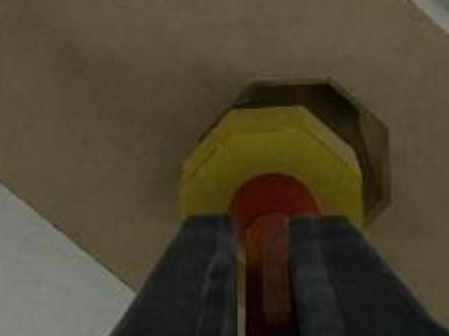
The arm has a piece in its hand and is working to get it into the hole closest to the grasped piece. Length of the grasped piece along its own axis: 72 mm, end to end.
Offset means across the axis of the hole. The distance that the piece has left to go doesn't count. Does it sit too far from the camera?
No.
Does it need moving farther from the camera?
Yes.
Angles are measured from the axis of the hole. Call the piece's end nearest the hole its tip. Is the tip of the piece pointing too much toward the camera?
No
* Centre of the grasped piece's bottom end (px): (270,157)
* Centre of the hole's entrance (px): (295,170)
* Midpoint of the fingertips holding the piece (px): (271,196)
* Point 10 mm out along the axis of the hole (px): (299,194)
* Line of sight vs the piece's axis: 14°
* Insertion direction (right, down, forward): [-0.07, -0.22, 0.97]
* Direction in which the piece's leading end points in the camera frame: [-0.05, -0.16, 0.99]
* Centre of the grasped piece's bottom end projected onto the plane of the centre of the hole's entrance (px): (269,152)
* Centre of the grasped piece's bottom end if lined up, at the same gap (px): (296,176)
